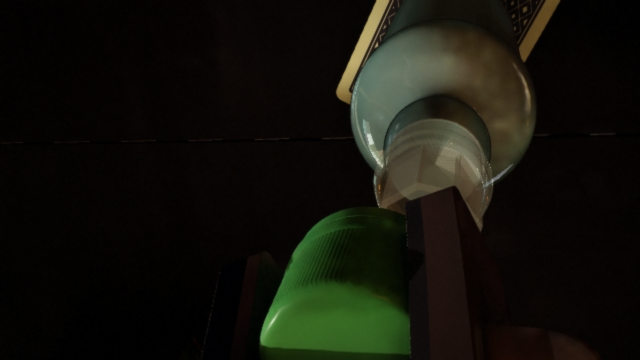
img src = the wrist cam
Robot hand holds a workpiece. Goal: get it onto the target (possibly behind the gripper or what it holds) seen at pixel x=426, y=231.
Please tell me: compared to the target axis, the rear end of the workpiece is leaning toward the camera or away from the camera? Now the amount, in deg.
0.9° toward
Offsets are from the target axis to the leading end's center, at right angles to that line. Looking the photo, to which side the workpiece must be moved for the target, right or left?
Right
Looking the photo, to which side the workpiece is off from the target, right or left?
Left
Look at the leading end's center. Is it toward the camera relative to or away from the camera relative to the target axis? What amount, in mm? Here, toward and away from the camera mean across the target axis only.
2.8 mm toward
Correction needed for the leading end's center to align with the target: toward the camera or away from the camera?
away
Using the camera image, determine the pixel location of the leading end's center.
[371, 276]
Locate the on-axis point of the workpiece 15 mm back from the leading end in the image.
[358, 332]
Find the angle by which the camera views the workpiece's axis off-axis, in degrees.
32.1
